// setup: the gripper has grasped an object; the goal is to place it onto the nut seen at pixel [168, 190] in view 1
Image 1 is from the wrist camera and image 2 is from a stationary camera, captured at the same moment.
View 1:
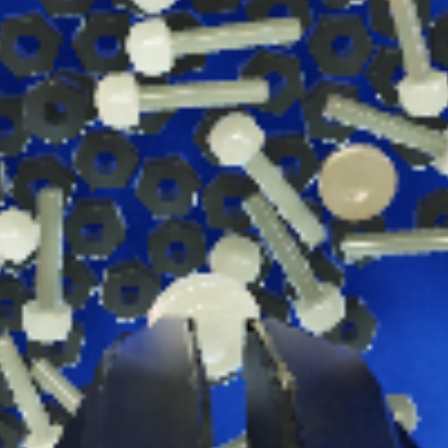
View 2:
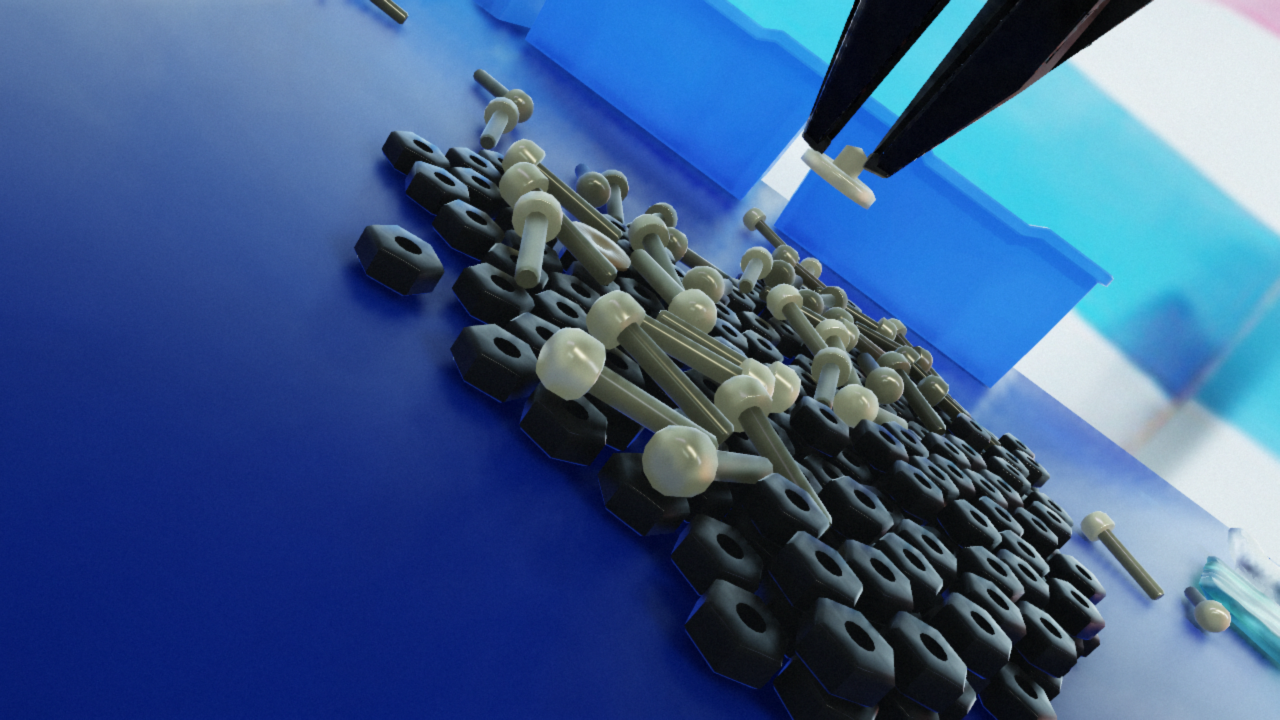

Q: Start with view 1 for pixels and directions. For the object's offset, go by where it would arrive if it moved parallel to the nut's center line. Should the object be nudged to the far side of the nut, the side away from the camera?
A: No
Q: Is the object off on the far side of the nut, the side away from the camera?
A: Yes
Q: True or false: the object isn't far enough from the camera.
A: False
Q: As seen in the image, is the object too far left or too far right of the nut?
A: Too far right
